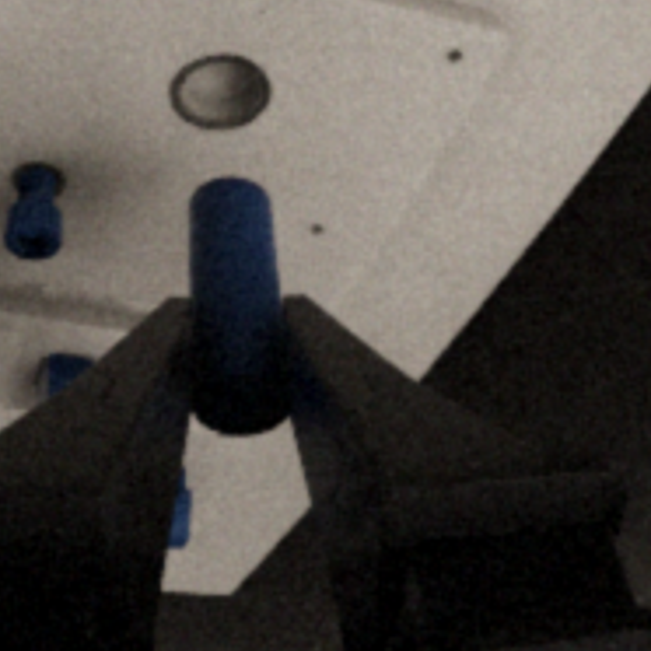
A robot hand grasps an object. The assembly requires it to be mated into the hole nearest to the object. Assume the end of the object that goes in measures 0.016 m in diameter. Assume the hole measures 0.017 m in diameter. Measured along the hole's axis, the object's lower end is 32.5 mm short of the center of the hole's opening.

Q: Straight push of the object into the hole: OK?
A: Not yet. Tilt the object's tail end 8° away from the camera, pivoting on its leading end. Then push it straight in.

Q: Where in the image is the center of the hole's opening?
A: (219, 93)

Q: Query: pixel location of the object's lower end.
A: (229, 206)

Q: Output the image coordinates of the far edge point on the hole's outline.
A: (222, 121)

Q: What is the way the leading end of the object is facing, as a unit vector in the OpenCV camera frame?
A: [-0.08, -0.55, 0.83]

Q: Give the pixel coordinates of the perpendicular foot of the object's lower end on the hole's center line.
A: (228, 208)

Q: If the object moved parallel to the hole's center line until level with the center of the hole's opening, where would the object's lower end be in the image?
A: (220, 92)
